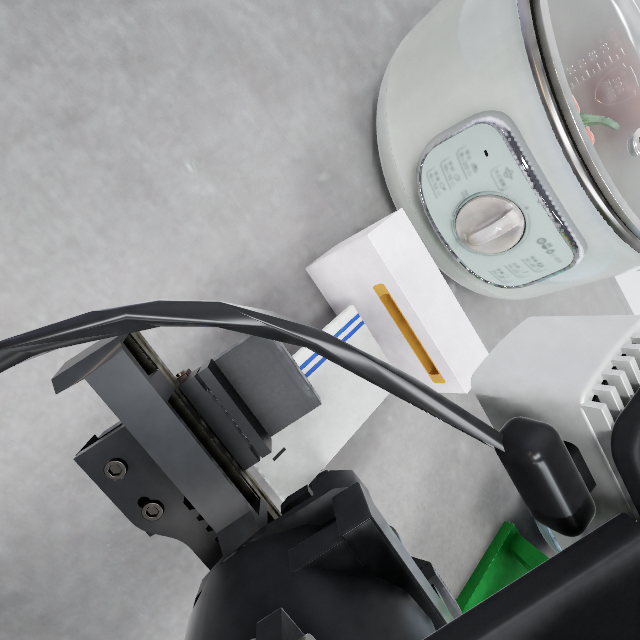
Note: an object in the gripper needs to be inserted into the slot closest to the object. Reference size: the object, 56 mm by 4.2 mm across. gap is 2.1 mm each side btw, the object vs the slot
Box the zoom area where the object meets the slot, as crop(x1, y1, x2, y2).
crop(160, 200, 500, 540)
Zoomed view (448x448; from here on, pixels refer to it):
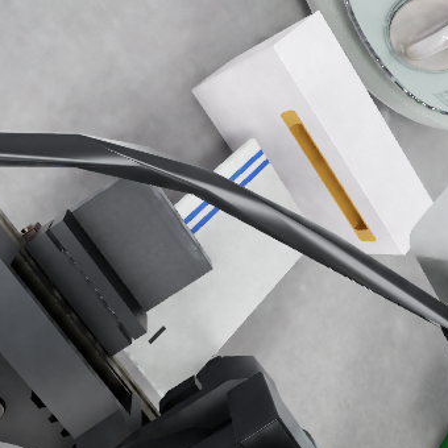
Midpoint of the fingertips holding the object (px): (166, 307)
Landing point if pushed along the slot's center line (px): (307, 165)
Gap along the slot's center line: 17.8 mm
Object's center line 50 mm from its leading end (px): (210, 264)
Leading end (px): (284, 188)
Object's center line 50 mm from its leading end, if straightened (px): (211, 263)
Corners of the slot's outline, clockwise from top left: (288, 126), (300, 122), (368, 229), (355, 230)
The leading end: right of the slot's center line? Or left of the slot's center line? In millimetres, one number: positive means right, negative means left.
-11.1
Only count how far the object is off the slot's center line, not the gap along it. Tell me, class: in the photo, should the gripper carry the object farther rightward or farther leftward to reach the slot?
It should carry it farther rightward.
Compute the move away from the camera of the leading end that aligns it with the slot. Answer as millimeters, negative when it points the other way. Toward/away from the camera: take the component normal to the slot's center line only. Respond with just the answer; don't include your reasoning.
-4.0
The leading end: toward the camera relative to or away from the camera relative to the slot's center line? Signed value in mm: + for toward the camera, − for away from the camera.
-4.0
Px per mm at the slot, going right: 2.2
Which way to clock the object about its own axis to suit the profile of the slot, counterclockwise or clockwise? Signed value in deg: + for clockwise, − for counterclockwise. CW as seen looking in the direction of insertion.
-2
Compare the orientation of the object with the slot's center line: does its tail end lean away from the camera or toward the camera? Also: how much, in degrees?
Away, 1°
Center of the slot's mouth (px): (329, 178)
